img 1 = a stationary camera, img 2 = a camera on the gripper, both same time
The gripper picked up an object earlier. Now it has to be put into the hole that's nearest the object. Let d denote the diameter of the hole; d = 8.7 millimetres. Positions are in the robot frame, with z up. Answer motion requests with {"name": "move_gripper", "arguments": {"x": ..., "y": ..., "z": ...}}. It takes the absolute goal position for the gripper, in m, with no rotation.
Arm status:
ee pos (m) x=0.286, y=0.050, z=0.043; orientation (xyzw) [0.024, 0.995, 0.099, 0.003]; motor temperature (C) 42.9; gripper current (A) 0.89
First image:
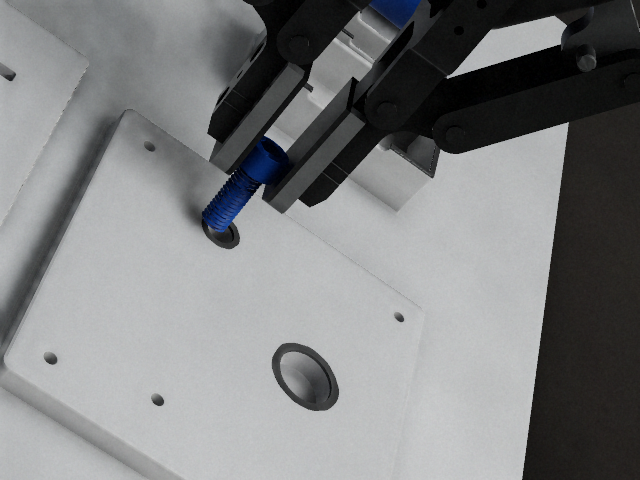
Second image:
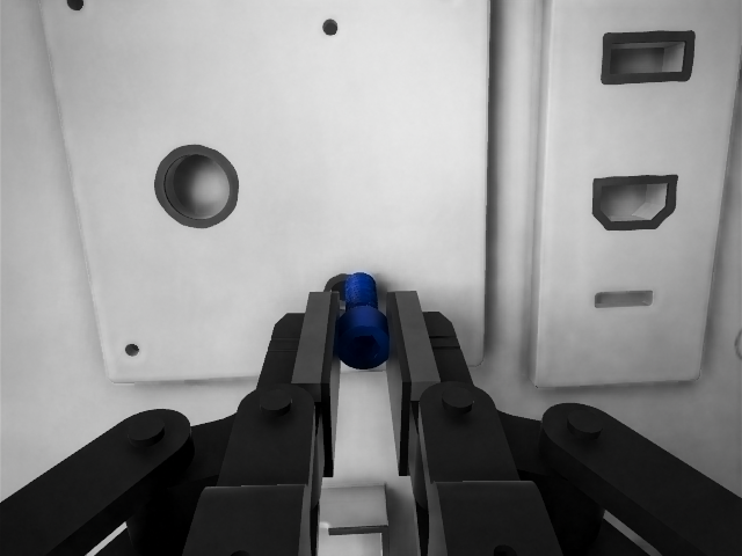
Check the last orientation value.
[0.024, 0.995, 0.099, 0.003]

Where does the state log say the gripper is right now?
x=0.286, y=0.050, z=0.043

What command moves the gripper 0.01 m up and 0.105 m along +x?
{"name": "move_gripper", "arguments": {"x": 0.391, "y": 0.050, "z": 0.053}}
